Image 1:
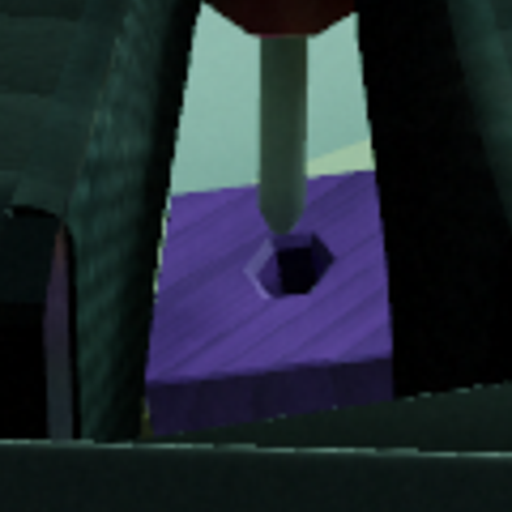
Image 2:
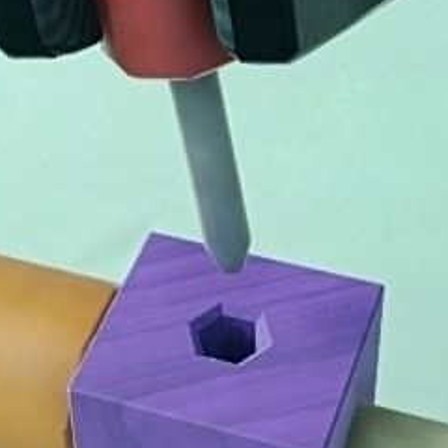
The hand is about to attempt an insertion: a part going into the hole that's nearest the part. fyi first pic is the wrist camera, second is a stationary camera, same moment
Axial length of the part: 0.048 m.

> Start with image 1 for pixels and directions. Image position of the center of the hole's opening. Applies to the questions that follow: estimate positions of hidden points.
(289,264)
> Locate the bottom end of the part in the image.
(281,227)
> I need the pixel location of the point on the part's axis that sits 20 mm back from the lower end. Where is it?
(284,32)
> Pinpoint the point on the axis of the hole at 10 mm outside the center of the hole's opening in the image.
(269,168)
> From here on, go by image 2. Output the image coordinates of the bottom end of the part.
(233,268)
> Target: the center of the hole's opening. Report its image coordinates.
(230,334)
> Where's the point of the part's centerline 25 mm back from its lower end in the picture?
(184,34)
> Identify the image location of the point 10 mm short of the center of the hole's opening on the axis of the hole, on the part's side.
(229,257)
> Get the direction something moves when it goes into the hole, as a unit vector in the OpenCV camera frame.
[0.06, 0.75, 0.66]
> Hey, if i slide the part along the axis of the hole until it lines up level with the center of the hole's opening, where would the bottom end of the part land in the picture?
(233,314)
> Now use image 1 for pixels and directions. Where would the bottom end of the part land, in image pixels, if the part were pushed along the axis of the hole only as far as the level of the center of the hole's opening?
(293,285)
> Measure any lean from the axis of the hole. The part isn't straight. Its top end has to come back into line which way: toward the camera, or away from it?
away
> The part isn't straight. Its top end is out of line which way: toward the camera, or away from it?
toward
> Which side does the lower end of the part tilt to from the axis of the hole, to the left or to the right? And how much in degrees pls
left, 10°
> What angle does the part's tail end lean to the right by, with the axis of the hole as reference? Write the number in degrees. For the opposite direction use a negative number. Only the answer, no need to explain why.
10
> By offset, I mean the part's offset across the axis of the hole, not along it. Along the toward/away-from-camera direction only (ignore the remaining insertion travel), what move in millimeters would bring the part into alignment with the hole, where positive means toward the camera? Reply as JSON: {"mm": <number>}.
{"mm": -2.5}
